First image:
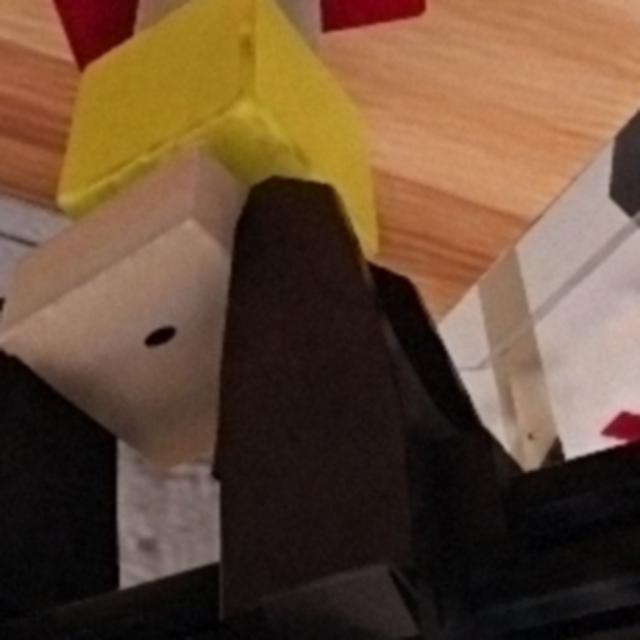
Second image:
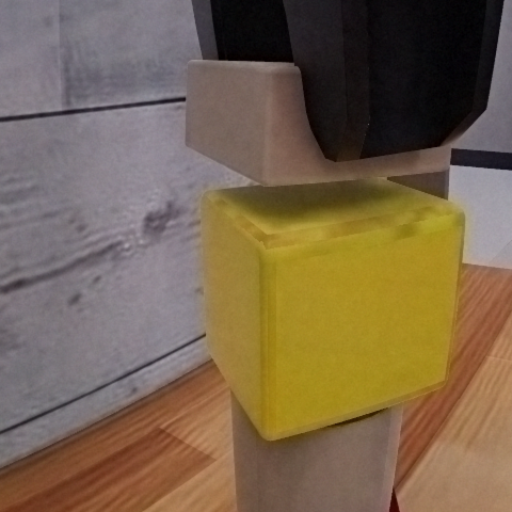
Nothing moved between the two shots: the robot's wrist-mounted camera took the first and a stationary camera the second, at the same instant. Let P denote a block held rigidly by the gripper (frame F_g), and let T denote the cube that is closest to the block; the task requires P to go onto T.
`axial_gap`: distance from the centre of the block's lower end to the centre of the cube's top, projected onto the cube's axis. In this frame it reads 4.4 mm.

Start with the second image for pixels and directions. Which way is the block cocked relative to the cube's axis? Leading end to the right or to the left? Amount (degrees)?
left, 3°

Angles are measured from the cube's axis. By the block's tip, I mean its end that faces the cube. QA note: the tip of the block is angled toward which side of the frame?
Left

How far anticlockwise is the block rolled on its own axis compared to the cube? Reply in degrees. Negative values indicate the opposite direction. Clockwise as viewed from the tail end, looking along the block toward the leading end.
5

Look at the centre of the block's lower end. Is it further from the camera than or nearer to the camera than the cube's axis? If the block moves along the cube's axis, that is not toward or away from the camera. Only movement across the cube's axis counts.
further

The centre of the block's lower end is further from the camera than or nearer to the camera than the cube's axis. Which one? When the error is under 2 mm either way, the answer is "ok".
further

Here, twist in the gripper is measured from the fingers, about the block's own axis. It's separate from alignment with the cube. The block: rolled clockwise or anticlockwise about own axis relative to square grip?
anticlockwise

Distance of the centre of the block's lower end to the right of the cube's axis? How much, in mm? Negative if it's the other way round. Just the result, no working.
-2.4

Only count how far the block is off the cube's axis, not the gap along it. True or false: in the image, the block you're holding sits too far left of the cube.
True

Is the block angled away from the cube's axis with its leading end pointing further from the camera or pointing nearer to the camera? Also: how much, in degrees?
nearer, 1°

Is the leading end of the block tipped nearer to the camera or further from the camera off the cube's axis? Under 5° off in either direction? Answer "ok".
ok

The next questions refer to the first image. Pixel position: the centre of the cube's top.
[216, 234]

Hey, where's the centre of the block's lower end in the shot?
[184, 277]

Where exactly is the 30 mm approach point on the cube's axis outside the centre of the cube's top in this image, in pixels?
[207, 440]

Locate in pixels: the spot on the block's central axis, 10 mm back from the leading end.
[177, 337]

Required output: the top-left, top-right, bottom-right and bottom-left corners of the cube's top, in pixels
[51, 206], [246, 101], [379, 262], [192, 340]

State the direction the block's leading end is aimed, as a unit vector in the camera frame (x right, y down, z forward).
[0.13, -0.67, 0.73]

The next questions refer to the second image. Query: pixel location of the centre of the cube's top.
[326, 195]

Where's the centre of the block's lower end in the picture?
[309, 160]

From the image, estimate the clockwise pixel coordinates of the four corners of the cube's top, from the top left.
[200, 184], [364, 167], [469, 204], [262, 240]

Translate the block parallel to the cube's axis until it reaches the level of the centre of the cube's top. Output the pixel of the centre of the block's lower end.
[309, 188]

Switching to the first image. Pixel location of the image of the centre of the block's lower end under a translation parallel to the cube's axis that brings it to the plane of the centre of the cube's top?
[186, 251]

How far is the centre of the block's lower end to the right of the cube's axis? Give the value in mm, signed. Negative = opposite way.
-3.6

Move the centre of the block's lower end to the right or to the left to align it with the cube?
right

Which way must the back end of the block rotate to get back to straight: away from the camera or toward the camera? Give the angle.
Away from the camera, 3°

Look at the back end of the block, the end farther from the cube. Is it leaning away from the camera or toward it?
Toward it
